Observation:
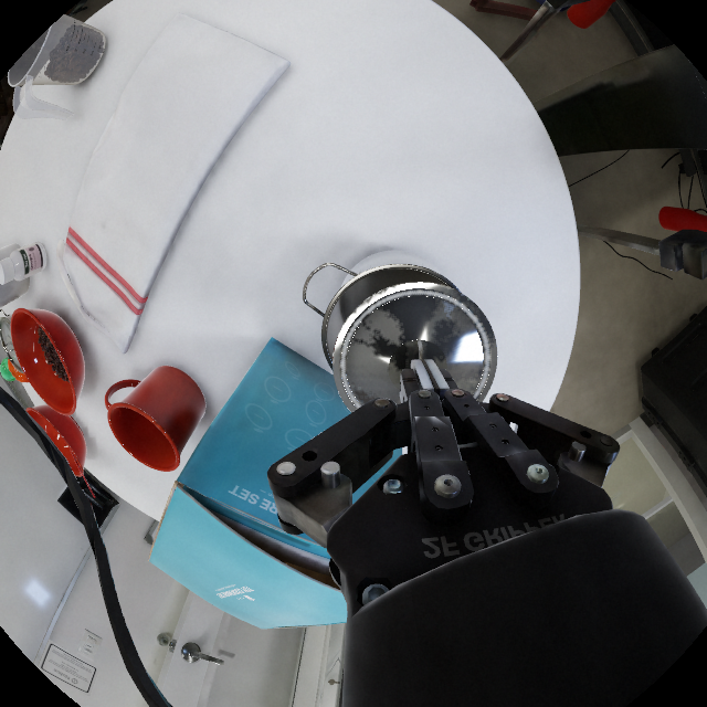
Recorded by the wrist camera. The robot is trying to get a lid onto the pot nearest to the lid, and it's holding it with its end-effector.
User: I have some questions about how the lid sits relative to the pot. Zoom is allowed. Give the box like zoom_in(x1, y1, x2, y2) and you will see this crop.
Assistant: zoom_in(270, 170, 610, 510)
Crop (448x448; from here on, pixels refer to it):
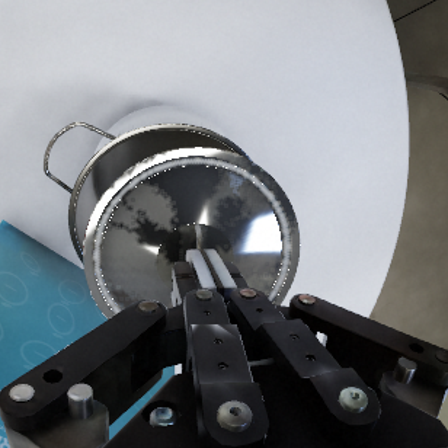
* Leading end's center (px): x=194, y=257
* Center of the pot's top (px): x=170, y=225
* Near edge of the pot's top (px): x=151, y=124
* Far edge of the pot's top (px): x=184, y=306
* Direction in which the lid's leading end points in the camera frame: [0.06, -0.33, 0.94]
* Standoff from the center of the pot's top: 13.1 mm
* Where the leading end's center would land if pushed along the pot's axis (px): x=191, y=243
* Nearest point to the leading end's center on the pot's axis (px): x=172, y=238
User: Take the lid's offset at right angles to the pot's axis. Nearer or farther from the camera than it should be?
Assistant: farther
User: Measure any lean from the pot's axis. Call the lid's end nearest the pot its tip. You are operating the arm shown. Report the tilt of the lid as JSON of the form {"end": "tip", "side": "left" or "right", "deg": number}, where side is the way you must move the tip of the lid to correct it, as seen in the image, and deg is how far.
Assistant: {"end": "tip", "side": "right", "deg": 3}
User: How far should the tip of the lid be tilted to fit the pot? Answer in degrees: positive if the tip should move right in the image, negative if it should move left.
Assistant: +3°
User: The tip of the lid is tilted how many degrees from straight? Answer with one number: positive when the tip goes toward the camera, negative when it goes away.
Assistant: -9°
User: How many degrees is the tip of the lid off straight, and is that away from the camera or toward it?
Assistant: 9°, away from the camera
